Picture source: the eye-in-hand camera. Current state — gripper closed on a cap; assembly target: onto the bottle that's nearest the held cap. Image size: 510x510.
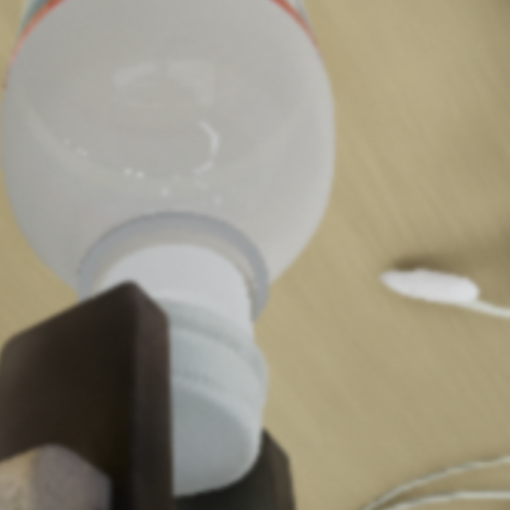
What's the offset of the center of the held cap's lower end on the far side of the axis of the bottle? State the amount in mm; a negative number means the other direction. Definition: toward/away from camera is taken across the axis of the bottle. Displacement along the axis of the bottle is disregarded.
-0.1
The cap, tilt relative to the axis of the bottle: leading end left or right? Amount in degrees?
Right, 8.8°
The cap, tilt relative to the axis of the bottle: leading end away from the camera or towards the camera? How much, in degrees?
Towards, 4.2°
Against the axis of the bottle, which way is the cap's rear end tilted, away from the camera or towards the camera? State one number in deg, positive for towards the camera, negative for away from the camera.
-4.2
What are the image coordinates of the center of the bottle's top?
(175, 347)
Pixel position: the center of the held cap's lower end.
(165, 365)
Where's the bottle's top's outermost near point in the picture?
(173, 289)
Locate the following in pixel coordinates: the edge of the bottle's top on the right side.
(254, 344)
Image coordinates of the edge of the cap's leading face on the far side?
(168, 425)
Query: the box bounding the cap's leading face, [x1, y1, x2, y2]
[64, 297, 267, 426]
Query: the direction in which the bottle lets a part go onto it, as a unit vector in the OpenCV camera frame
[-0.02, -0.51, 0.86]
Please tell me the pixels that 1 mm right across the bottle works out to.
7.1
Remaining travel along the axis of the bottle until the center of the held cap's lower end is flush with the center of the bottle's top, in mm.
3.2 mm
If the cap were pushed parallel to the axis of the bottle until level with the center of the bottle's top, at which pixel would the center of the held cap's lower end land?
(164, 347)
